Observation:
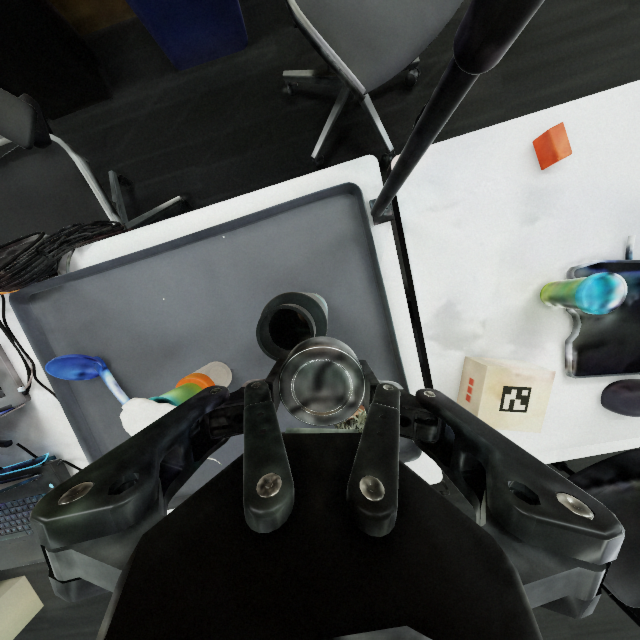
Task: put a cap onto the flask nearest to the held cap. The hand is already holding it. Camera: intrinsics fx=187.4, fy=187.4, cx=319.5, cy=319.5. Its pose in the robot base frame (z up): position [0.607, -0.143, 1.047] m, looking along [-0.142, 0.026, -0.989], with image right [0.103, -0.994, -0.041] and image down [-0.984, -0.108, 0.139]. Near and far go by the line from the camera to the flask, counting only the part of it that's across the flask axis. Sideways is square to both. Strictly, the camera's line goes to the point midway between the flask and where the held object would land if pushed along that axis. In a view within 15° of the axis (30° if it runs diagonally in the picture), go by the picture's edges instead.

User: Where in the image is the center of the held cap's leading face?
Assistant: x=321, y=372
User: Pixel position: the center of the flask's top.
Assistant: x=284, y=334
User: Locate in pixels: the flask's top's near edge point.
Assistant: x=295, y=307
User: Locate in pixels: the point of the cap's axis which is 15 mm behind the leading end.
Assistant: x=321, y=382
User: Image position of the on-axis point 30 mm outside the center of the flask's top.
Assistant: x=274, y=344
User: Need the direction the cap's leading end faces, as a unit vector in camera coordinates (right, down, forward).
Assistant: [0.02, -0.18, 0.98]
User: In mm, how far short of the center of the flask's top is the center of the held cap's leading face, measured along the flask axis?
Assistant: Unclear at this size: probably 8 to 25 mm. A closer look would help.
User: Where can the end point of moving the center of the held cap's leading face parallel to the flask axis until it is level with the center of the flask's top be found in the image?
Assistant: x=322, y=364
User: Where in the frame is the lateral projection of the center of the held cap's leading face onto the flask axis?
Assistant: x=279, y=339
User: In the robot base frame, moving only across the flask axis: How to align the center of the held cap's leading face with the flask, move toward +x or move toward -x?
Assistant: +x
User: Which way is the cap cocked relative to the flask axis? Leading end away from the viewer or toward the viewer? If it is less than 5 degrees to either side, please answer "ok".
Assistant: ok
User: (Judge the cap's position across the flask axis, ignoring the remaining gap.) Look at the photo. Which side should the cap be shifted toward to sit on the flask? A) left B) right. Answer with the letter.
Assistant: A
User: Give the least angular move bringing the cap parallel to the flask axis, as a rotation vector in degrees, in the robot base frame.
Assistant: [-2, 2, 0]
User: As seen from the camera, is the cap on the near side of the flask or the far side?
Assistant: far
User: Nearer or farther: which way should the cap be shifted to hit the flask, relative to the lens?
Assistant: Nearer
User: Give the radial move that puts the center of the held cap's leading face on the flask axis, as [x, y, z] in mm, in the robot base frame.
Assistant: [21.8, 33.8, 0.0]
